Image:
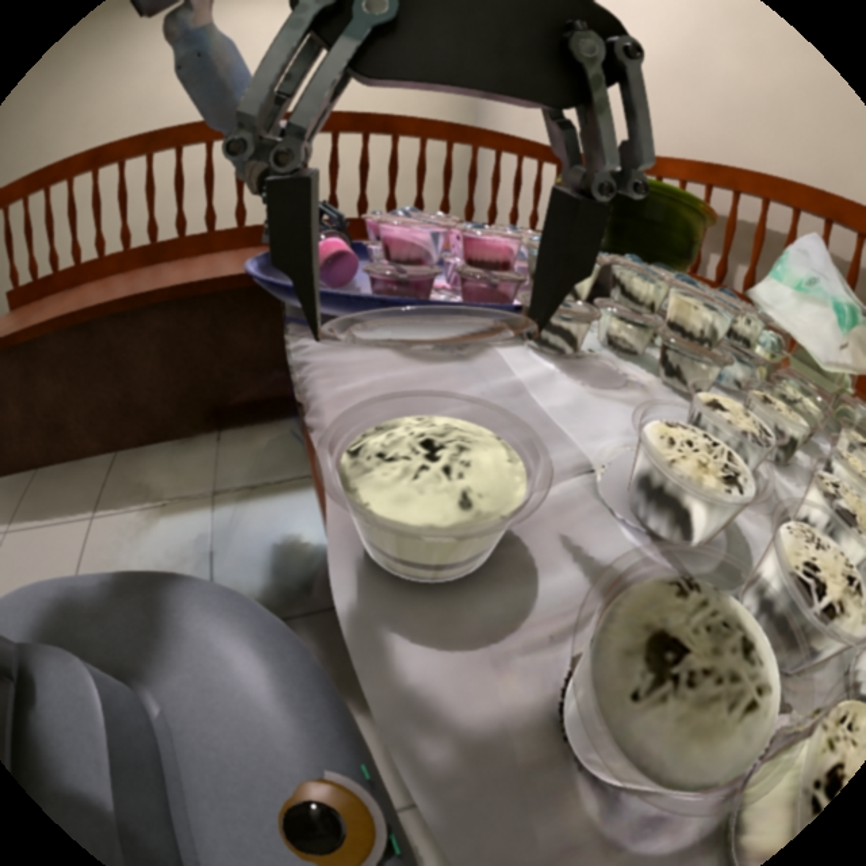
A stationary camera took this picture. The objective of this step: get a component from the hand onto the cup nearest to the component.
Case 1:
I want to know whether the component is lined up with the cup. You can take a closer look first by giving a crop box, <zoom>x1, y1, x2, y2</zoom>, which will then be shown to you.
<zoom>280, 230, 680, 630</zoom>
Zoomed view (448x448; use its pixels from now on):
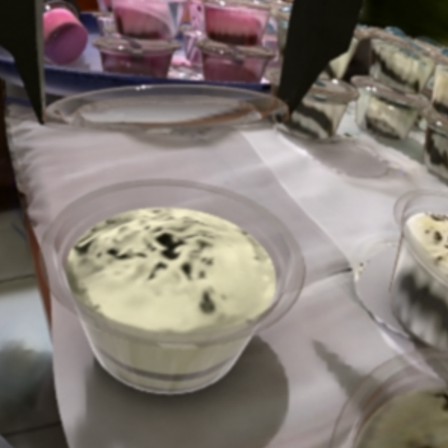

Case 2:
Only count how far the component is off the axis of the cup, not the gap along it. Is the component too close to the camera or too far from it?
Too far

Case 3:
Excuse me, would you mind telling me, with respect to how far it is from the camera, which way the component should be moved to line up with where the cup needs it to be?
Nearer the camera

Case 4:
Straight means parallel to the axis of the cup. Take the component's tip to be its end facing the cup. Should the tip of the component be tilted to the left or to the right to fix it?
The tip should be tilted to the left.

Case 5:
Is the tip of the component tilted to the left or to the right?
The tip is tilted to the right.

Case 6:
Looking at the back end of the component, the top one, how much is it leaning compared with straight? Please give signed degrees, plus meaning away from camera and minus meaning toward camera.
+27°

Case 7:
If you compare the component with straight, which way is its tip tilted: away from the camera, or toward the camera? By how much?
Toward the camera, 27 degrees

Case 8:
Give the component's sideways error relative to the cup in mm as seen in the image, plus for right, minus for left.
-5.5 mm

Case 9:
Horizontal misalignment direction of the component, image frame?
left
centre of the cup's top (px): x=174, y=241
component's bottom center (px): x=165, y=121
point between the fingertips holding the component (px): x=163, y=130
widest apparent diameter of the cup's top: 268 px
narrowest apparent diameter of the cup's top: 166 px
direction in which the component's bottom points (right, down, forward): [0.02, 0.99, 0.13]
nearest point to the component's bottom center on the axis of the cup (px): x=181, y=163
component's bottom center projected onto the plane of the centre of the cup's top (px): x=161, y=188
